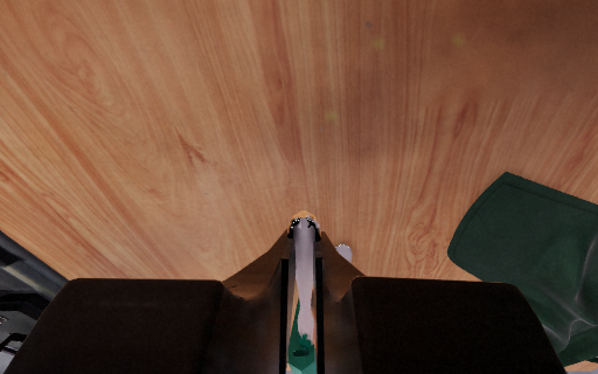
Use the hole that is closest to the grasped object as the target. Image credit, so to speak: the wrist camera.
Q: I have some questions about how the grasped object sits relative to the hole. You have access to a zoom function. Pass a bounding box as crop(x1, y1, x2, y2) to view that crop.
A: crop(250, 254, 370, 374)
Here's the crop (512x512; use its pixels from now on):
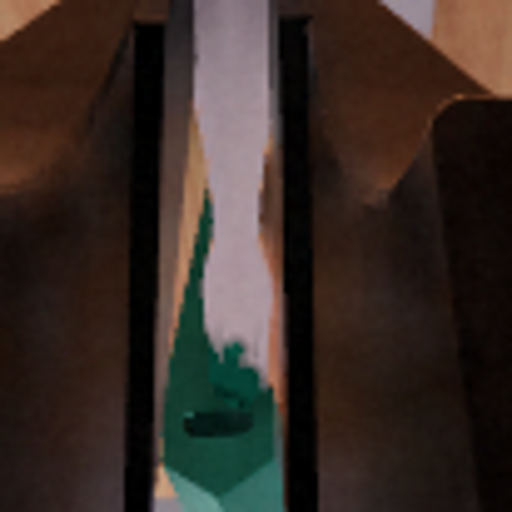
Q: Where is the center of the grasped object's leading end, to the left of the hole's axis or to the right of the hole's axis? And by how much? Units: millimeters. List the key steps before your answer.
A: Leading end at (239, 406), hole at (217, 423)
Gap along the axis ≈ 3.5 mm
Pushed straight in, it lands at (240, 411)
Its miss has a component of 25.8 px to the right
Scale that way ≈ 4.81 px/mm
Offset = 25.8 / 4.81 = 5.4 mm
So: Right, 5.4 mm
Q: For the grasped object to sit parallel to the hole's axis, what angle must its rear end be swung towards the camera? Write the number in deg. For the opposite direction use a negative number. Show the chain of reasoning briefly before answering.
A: Leading end at (239, 406)
50 mm back along its center line: (238, 325)
If it were straight, that would be at (212, 315)
The difference has a component of 18.6 px nearer to the camera
At about 5.75 px/mm, that's 18.6 / 5.75 = 3.2 mm
Its rear end leans asin(3.2 / 50) = 4° that way, so its leading end points further from the camera
So: -4
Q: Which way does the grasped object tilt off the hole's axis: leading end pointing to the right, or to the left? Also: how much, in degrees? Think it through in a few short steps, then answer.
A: Leading end at (239, 406)
50 mm back along its center line: (238, 325)
If it were straight, that would be at (212, 315)
The difference has a component of 21.7 px to the right
At about 5.61 px/mm, that's 21.7 / 5.61 = 3.9 mm
Its rear end leans asin(3.9 / 50) = 4° that way, so its leading end points to the left
So: Left, 4 degrees
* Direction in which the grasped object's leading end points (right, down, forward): [0.02, 0.70, 0.71]
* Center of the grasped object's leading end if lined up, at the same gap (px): (215, 418)
